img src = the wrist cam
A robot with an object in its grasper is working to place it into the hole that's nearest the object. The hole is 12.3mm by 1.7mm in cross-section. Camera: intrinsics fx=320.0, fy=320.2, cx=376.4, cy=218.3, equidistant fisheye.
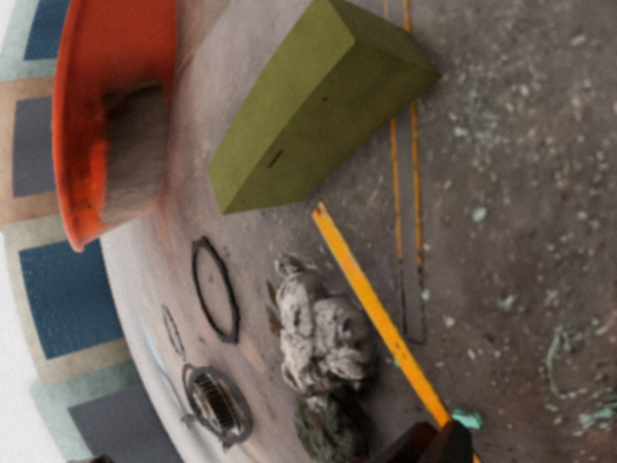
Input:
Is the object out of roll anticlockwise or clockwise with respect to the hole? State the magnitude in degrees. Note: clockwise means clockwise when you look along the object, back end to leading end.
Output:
Anticlockwise, 13°

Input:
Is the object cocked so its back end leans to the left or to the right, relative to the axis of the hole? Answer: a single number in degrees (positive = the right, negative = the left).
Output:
5

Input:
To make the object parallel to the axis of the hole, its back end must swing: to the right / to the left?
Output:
Left

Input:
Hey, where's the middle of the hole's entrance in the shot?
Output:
(275, 159)

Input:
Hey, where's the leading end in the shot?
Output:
(316, 207)

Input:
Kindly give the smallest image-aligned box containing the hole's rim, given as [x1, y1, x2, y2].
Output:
[267, 150, 283, 167]

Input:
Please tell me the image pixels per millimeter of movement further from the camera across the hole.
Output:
1.1

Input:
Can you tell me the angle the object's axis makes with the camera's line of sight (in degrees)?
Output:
74°

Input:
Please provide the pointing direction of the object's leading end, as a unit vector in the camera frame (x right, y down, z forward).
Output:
[-0.51, -0.85, 0.16]

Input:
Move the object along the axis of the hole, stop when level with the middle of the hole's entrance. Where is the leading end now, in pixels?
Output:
(292, 150)

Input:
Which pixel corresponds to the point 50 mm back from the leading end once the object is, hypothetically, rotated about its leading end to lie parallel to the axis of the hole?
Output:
(376, 333)
